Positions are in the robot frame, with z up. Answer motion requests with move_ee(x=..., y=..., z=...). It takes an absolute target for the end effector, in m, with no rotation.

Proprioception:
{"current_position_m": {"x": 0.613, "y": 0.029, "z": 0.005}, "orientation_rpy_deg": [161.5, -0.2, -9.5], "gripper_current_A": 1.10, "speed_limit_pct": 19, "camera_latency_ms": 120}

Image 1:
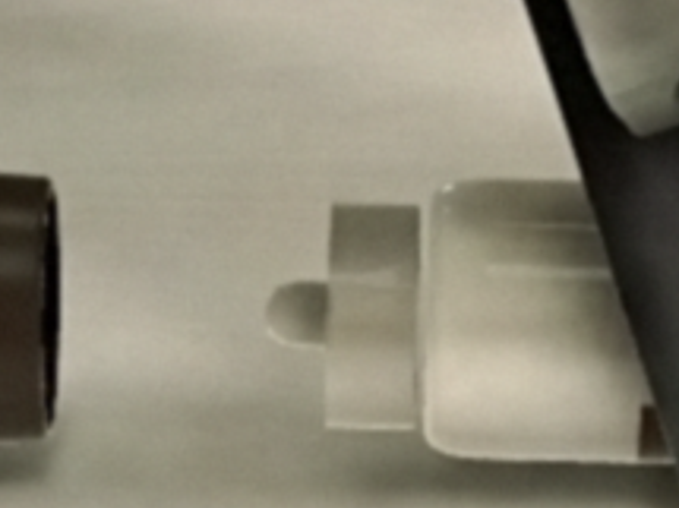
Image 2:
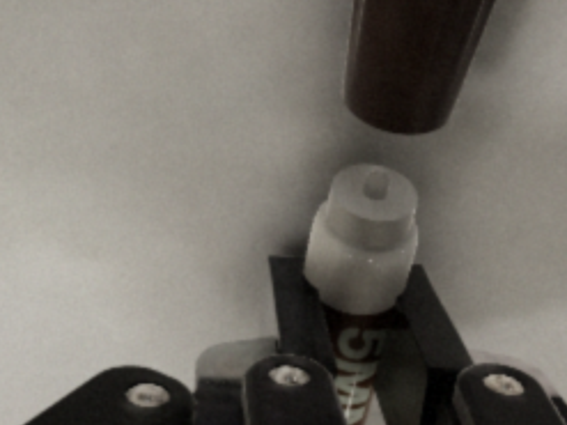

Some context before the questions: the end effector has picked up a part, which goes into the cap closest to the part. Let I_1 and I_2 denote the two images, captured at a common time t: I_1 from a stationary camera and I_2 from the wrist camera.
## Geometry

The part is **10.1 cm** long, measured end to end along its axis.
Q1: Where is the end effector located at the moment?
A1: {"x": 0.613, "y": 0.029, "z": 0.005}
